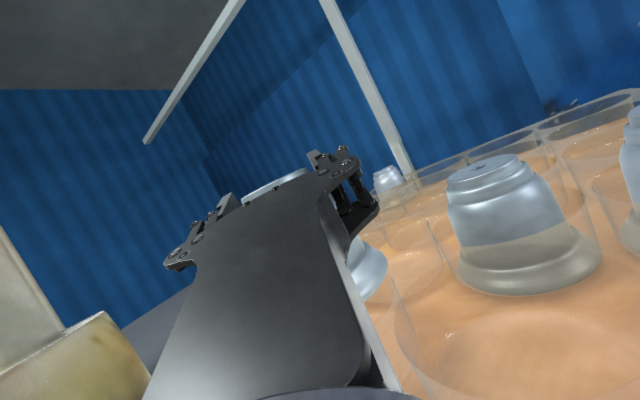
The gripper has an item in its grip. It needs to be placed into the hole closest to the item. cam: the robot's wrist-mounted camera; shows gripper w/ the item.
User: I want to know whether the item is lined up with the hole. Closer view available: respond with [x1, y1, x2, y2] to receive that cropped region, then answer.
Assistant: [170, 80, 490, 400]
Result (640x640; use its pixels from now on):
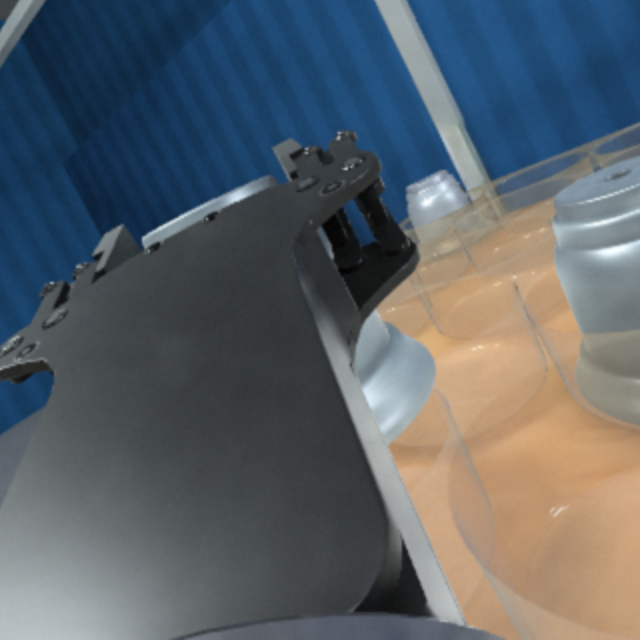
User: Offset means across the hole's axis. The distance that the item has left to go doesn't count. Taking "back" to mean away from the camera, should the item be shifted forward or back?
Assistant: back
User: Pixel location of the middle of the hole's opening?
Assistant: (320, 453)
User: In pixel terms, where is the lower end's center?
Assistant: (315, 414)
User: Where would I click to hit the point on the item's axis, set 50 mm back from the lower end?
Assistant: (250, 289)
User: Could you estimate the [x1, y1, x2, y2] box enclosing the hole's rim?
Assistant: [196, 377, 449, 568]
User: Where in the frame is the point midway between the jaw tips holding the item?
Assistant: (209, 206)
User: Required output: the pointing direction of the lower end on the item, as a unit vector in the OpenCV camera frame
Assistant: [0.45, 0.89, 0.09]
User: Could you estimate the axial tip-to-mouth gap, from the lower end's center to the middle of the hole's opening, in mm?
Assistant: 16.7 mm
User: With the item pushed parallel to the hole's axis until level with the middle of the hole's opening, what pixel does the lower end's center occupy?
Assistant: (335, 455)
